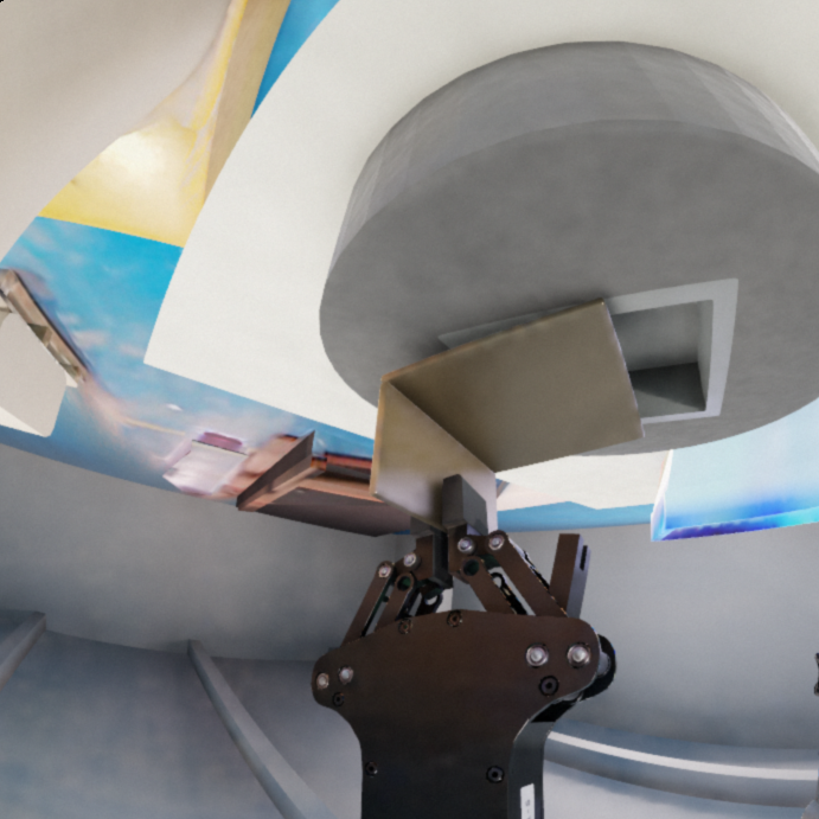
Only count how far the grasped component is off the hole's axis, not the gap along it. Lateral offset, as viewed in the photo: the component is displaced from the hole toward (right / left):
Left
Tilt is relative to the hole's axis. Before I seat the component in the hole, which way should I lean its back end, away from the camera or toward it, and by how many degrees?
Away from the camera, by 9.9 degrees.
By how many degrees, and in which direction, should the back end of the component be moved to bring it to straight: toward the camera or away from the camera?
9.9°, away from the camera
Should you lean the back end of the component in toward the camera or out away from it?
away
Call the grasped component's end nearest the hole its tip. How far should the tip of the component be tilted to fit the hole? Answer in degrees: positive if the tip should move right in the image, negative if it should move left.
+6.5°
